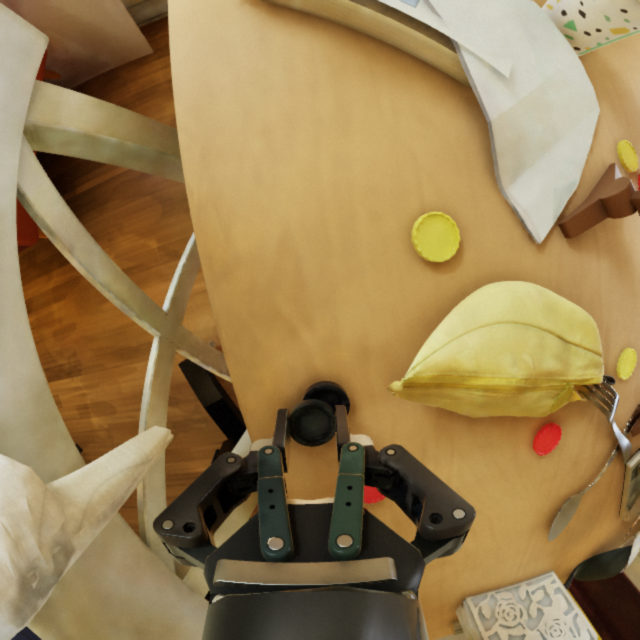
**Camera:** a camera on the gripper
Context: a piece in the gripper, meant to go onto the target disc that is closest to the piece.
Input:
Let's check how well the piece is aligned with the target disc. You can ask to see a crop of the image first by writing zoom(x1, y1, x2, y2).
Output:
zoom(230, 380, 350, 500)
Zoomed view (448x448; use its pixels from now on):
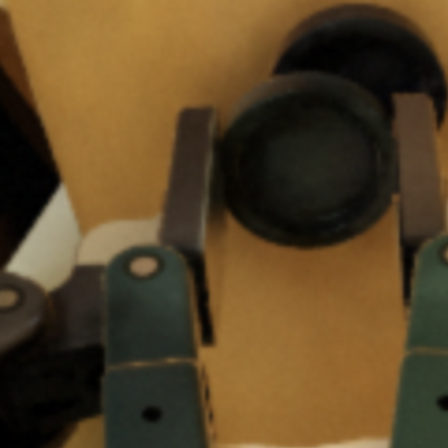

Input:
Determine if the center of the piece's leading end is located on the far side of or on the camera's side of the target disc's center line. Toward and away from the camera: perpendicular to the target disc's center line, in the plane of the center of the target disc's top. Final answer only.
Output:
Far side

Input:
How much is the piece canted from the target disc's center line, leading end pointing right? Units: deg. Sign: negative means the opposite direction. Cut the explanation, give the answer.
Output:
-1

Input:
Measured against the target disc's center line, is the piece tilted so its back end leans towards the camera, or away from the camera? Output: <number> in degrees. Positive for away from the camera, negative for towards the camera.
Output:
0

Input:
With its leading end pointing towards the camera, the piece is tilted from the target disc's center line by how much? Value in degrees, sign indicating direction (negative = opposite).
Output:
0

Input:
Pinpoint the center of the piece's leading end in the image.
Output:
(307, 152)

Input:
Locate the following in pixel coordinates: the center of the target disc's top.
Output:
(357, 101)

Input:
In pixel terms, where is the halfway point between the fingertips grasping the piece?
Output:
(308, 148)

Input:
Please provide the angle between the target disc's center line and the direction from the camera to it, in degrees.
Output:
26

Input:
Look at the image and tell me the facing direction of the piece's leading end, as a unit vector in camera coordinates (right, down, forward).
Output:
[-0.05, -0.19, 0.98]

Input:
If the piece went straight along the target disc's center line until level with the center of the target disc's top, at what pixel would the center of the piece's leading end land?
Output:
(307, 143)

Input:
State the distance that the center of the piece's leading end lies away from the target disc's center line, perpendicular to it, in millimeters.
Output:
12
